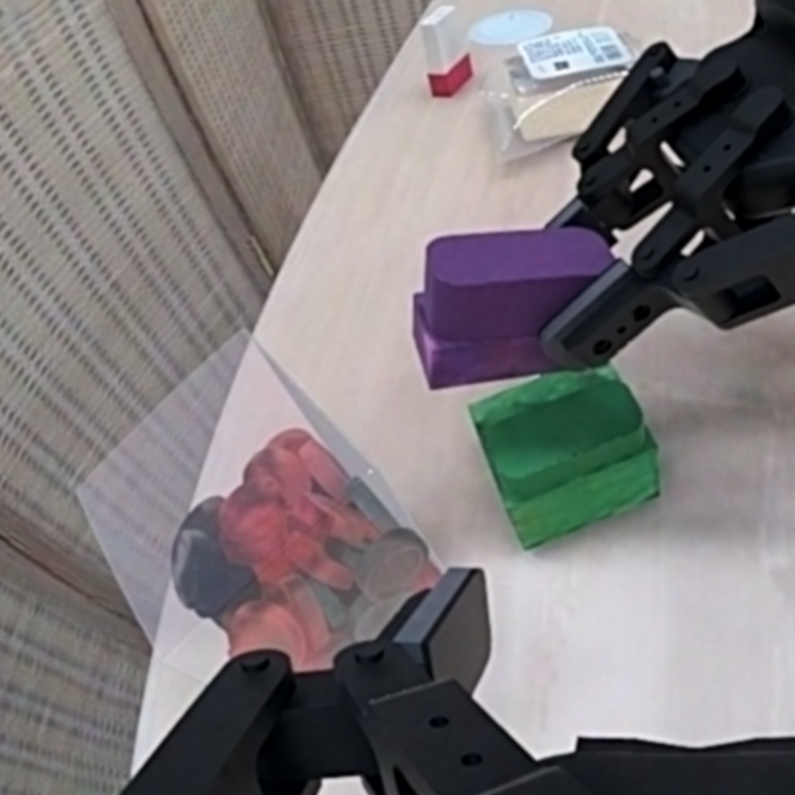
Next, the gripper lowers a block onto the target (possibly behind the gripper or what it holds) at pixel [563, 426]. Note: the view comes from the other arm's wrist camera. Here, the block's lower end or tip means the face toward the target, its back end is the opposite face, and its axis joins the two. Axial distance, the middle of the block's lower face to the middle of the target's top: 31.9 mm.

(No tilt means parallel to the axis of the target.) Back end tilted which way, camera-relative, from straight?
Away from the camera.
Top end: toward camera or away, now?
away
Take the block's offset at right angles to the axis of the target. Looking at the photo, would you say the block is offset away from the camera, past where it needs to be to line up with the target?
Yes
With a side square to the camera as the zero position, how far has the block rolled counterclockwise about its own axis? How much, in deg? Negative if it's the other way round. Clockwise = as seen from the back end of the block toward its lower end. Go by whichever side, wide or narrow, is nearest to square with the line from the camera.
22
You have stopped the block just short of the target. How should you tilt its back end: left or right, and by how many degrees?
Left, 18°
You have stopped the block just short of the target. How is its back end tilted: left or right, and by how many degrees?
Right, 18°
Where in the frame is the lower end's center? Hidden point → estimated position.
(509, 349)
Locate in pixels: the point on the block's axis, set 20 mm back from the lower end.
(516, 302)
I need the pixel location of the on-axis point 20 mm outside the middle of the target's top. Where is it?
(556, 394)
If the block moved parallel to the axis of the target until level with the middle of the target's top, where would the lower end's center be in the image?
(524, 402)
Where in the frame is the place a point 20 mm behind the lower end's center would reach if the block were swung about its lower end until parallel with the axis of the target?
(498, 309)
